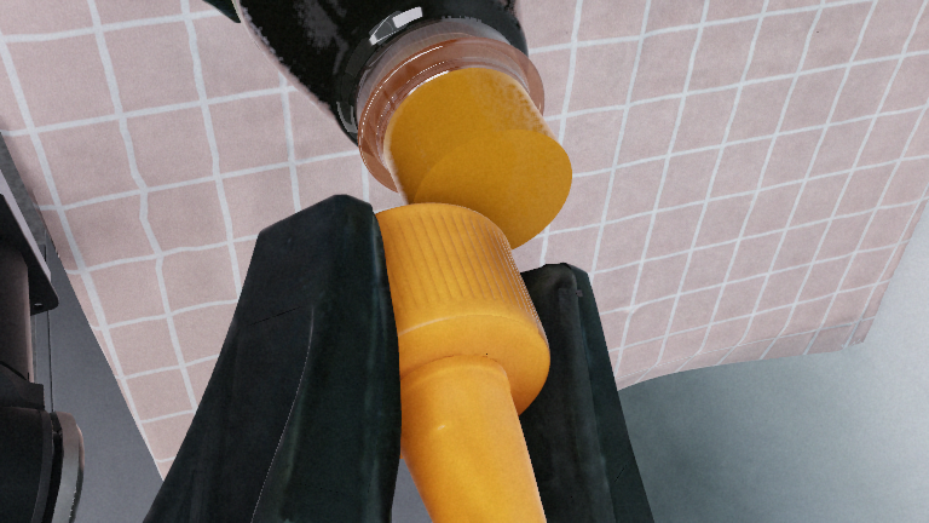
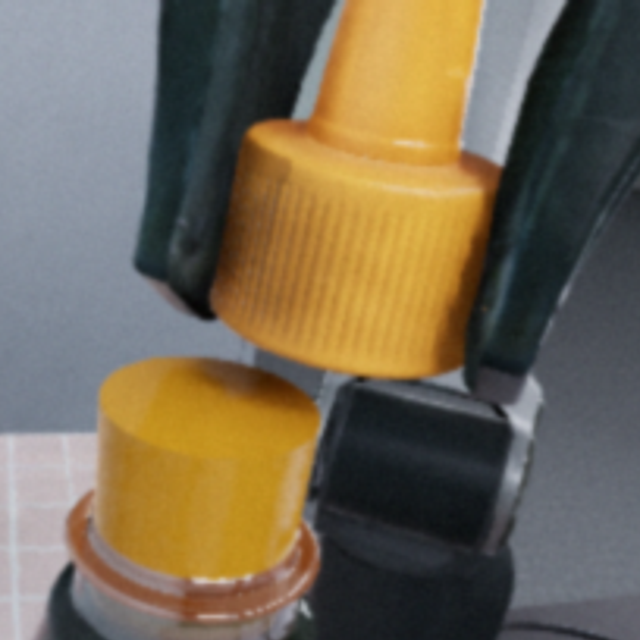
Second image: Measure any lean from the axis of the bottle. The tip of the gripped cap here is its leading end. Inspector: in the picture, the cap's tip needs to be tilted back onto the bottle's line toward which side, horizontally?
Right
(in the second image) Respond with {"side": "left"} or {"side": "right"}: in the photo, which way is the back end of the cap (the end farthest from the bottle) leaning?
{"side": "right"}
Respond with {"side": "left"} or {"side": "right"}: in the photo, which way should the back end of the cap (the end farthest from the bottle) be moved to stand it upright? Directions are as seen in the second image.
{"side": "left"}
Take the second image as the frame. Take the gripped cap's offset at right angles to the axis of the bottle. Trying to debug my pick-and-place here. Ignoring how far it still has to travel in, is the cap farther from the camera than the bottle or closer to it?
Farther
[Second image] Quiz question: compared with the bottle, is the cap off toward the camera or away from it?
Away from it
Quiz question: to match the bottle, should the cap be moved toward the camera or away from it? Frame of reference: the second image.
Toward it
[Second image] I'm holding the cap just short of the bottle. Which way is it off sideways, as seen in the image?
Right.
